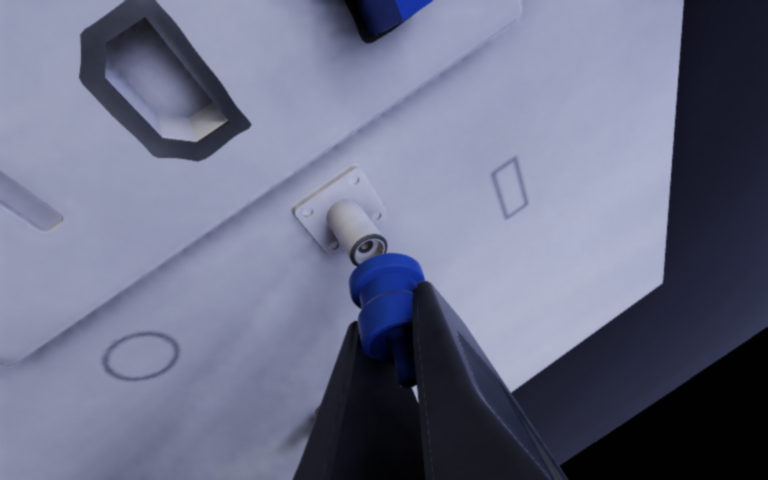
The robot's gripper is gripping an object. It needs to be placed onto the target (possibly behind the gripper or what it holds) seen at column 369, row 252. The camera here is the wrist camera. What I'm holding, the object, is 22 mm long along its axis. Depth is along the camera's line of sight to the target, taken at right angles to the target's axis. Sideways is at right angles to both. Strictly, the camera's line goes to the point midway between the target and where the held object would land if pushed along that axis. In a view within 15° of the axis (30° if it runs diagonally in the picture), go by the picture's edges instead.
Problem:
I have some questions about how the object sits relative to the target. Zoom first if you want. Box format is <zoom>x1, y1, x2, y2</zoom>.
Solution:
<zoom>290, 220, 530, 460</zoom>
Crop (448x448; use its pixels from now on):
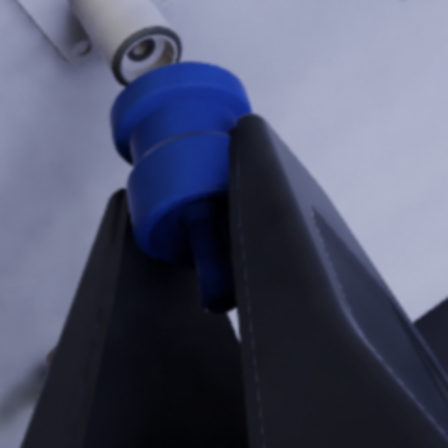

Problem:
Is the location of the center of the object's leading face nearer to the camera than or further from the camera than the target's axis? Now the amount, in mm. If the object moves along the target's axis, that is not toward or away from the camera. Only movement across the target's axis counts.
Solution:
nearer, 2 mm

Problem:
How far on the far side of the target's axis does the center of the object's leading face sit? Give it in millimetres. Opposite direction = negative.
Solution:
-2

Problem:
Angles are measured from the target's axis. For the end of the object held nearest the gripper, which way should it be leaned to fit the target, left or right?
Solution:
right

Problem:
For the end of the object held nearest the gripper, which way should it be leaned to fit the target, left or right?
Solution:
right

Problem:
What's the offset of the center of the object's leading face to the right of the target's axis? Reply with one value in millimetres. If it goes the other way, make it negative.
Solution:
0
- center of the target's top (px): x=149, y=60
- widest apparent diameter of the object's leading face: 139 px
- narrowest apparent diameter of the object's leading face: 91 px
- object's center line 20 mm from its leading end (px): x=219, y=285
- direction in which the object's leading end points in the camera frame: [-0.17, -0.68, 0.71]
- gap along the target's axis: 10 mm
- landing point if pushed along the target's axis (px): x=138, y=50
